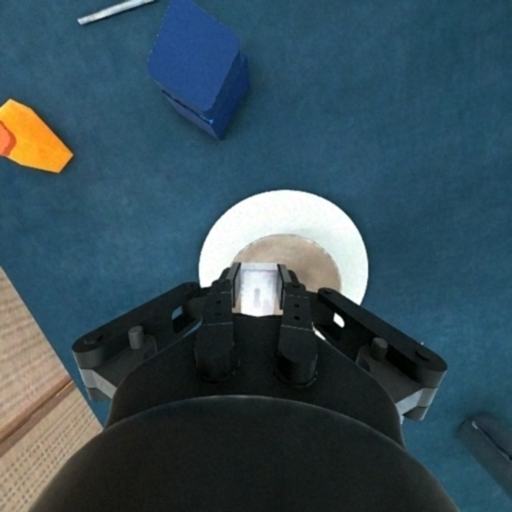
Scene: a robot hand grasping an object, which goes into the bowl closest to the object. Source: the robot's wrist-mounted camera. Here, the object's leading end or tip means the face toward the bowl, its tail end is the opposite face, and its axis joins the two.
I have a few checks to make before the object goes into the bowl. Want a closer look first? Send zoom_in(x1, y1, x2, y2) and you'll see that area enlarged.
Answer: zoom_in(110, 80, 410, 380)
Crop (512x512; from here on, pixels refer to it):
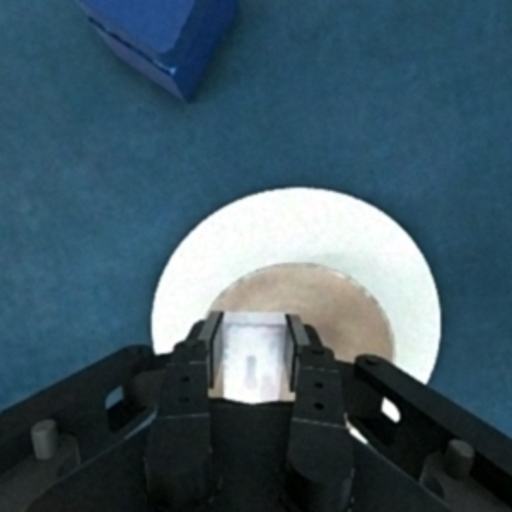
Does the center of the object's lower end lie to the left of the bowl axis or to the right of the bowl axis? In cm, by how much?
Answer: Left, 2.3 cm
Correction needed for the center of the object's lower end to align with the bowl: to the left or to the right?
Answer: Right
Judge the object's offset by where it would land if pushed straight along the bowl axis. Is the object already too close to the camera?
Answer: Yes
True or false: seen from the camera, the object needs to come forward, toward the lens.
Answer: False
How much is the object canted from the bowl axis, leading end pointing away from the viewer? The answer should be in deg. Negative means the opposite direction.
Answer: -14
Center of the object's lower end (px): (252, 356)
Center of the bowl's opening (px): (293, 363)
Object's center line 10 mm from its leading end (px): (252, 368)
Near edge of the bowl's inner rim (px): (287, 267)
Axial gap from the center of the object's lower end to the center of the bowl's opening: 1.2 cm
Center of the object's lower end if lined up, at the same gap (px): (295, 372)
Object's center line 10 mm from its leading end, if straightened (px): (252, 364)
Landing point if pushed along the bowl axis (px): (253, 348)
